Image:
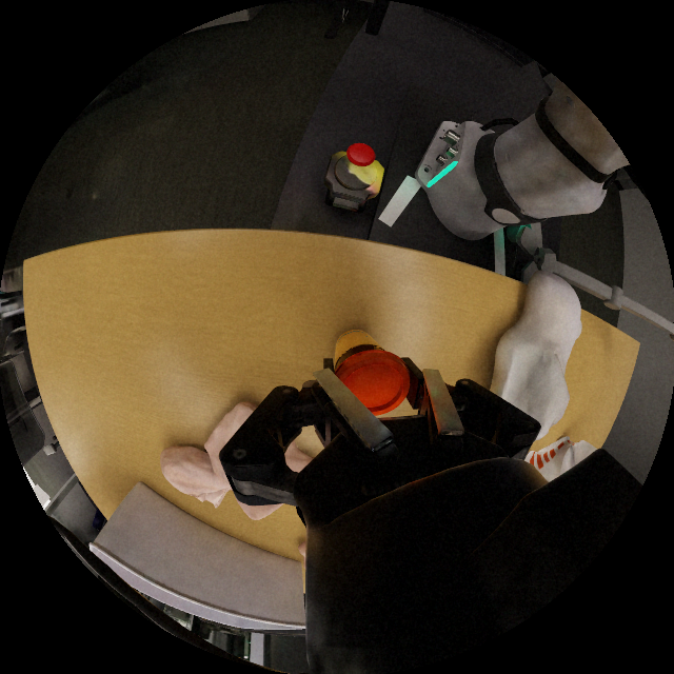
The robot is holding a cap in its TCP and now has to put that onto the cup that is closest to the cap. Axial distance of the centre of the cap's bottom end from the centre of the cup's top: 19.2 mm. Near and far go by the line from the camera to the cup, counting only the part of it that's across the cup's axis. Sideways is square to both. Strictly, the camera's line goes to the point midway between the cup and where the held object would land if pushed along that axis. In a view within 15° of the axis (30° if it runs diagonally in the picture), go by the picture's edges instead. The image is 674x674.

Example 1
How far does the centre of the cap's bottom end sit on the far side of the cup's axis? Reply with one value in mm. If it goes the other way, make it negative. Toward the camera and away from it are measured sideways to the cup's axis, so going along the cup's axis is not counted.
-0.4
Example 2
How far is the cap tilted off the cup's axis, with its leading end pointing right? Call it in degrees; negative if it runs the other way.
6.8
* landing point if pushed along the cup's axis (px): [365, 372]
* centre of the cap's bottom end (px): [371, 383]
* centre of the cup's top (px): [365, 372]
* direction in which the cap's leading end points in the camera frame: [-0.08, -0.45, 0.89]
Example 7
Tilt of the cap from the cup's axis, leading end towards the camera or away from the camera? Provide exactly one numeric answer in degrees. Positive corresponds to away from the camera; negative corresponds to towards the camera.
-10.6
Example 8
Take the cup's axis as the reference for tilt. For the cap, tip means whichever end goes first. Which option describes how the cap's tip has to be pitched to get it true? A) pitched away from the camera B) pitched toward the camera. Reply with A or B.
A
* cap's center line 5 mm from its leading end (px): [372, 387]
